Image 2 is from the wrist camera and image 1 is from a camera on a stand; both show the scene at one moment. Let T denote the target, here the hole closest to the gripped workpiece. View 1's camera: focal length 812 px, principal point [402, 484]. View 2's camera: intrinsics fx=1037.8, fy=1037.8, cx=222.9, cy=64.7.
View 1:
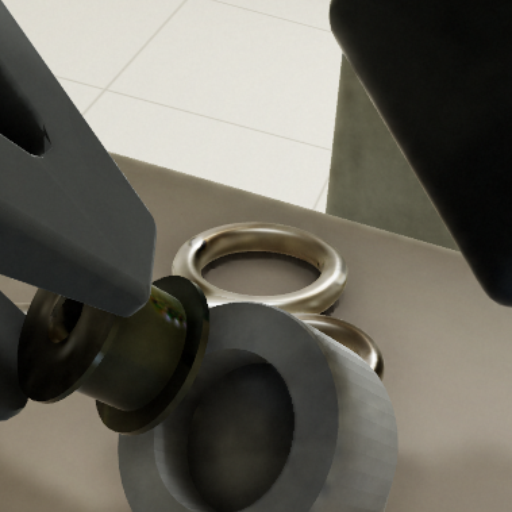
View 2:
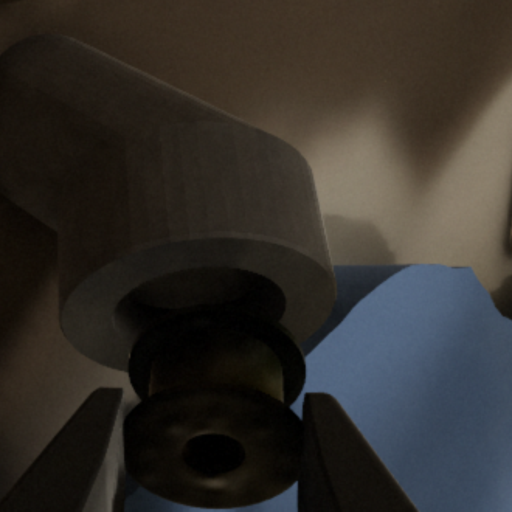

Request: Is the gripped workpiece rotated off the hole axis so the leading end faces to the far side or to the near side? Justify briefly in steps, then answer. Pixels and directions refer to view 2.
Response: If it were straight, the gripped workpiece would be seen about 64° from end-on
It's seen about 50° from end-on
Its rear end leans 64 - 50 = 14° to the near side, so its leading end points to the far side
Final answer: Far side
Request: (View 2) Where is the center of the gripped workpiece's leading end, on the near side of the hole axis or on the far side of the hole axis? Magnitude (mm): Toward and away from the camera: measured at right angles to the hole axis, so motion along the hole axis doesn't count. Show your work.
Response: View 2: leading end at [217, 366], hole at [199, 313]
View 1: leading end at [153, 356], hole at [221, 431]
Let g be the gap along the axis, d the offset away from view 2's camera, and s the offset to the right in view 2
s ≈ 1.4 mm
In view 2 it looks 6.1 mm out along the axis: 0.88 g + 0.48 d = 6.1
In view 1 it looks 10.3 mm out along the axis: 0.62 g - 0.56 d - 0.55 s = 10.3
Solving: g = 11.0 mm, d = -7.5 mm
Final answer: 7.5 mm to the near side
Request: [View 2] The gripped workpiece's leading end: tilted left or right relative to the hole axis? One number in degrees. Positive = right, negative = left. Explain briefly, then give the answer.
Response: Leading end at [217, 366]
10 mm back along its center line: [214, 440]
If it were straight, that would be at [227, 451]
The difference has a component of 11.6 px left
At about 9.27 px/mm, that's 11.6 / 9.27 = 1.3 mm
Its rear end leans asin(1.3 / 10) = 7° that way, so its leading end points right
Final answer: 7
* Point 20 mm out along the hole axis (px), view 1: [110, 396]
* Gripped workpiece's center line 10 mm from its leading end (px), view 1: [79, 320]
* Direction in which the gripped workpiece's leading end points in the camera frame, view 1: [0.59, 0.28, 0.75]
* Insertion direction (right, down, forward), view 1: [0.40, 0.13, 0.91]
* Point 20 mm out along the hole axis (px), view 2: [216, 469]
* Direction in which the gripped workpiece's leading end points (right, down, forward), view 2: [0.03, -0.55, 0.83]
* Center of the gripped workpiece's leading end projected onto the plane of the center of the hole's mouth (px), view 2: [207, 282]
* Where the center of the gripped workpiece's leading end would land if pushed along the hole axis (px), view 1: [209, 378]
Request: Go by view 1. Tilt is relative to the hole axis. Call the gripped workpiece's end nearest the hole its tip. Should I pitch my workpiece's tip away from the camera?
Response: Yes.
